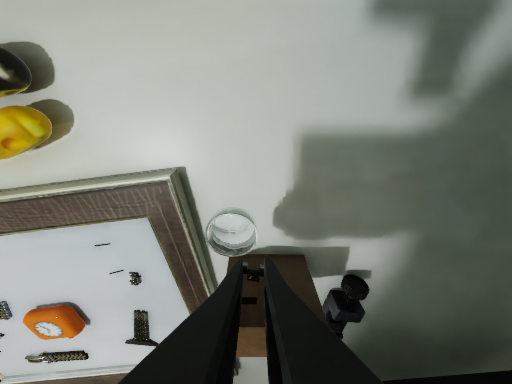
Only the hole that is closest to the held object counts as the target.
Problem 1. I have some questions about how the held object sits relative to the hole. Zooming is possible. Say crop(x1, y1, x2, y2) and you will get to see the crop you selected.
crop(200, 230, 300, 330)
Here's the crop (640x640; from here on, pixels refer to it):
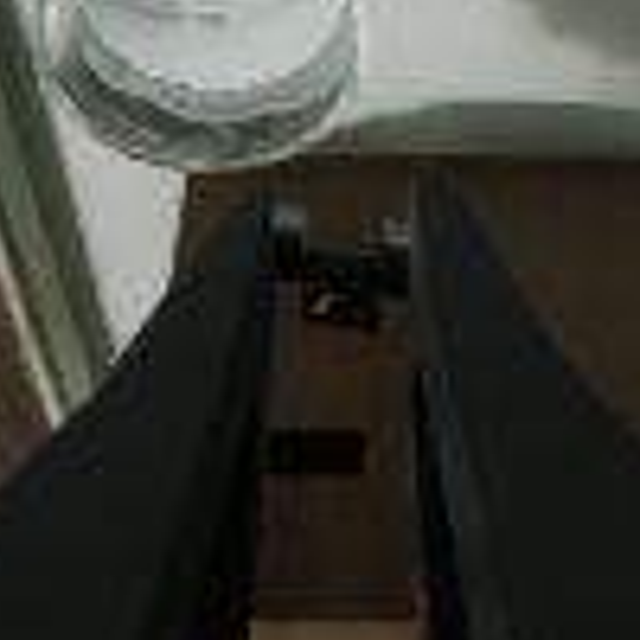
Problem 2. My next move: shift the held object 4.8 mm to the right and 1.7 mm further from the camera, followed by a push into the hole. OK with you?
Not yet. That move goes the wrong way. Twist the held object 10 deg anticlockwise, as seen from its rear end. Move the held object 4.8 mm to the left and 1.7 mm further from the camera. Then slide it straight in.
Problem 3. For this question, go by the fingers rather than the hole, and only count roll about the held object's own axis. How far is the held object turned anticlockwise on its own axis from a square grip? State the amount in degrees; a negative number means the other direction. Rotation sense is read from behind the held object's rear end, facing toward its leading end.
-9
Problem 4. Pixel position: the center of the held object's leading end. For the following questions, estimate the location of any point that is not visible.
(341, 323)
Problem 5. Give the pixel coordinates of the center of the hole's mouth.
(290, 451)
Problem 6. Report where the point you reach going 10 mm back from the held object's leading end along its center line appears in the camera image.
(342, 240)
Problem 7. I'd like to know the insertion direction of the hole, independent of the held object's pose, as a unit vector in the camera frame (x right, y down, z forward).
[-0.02, 0.91, 0.41]
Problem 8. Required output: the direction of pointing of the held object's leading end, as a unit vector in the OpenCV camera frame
[-0.01, 0.92, 0.40]
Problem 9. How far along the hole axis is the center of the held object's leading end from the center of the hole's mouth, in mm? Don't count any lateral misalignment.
19.6 mm
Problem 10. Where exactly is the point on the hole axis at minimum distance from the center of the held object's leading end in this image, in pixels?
(288, 308)
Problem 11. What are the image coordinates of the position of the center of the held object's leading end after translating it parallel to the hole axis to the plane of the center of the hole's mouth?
(338, 467)
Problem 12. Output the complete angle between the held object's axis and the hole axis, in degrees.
1 deg
